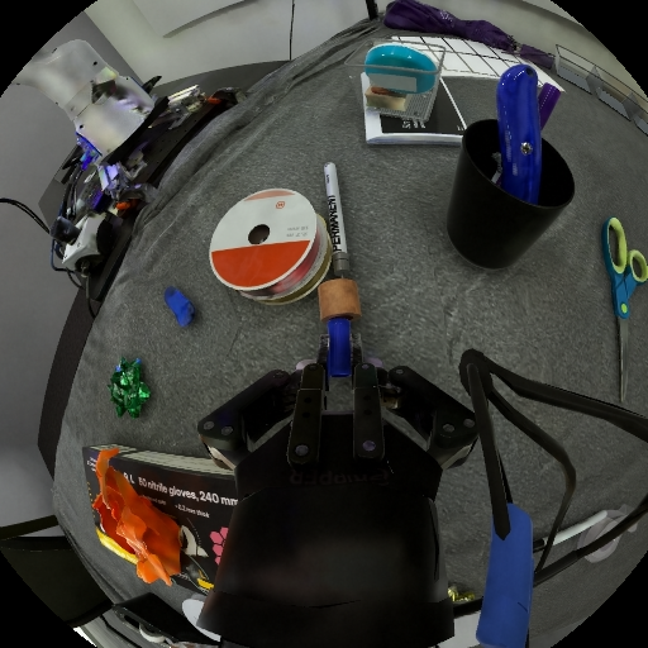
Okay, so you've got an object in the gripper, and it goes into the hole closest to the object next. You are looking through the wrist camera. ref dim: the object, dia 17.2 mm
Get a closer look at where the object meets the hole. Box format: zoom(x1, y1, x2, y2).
zoom(280, 270, 410, 400)
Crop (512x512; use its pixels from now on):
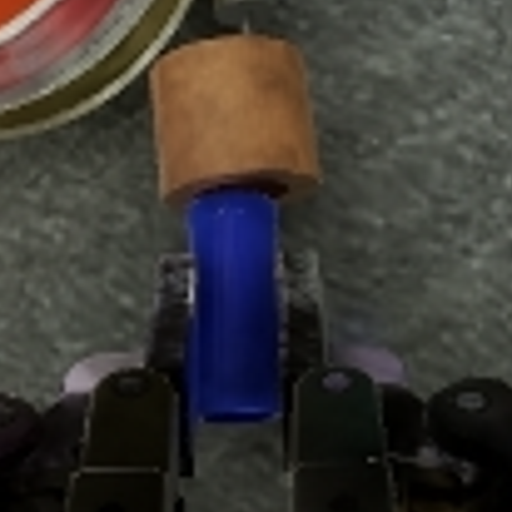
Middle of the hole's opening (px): (241, 194)
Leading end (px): (232, 205)
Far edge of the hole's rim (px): (243, 206)
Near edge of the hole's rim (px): (240, 181)
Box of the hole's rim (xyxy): [194, 180, 289, 207]
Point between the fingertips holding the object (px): (236, 307)
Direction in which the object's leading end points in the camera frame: [-0.02, -0.94, 0.33]
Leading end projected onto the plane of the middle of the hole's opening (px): (231, 197)

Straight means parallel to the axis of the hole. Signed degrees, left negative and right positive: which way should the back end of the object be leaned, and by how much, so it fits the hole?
+4°

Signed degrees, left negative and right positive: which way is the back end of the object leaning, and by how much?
-4°

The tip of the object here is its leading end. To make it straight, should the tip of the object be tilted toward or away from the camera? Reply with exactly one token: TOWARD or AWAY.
TOWARD

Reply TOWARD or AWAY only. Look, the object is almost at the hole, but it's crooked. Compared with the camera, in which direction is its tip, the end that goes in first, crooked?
AWAY

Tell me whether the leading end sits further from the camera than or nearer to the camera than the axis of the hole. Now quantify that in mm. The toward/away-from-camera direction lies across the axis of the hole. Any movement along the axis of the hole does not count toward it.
Hard to tell from this view: somewhere between 7.0 mm nearer and 9.0 mm further. A closer look or another angle would help.
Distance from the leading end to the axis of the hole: 2.8 mm
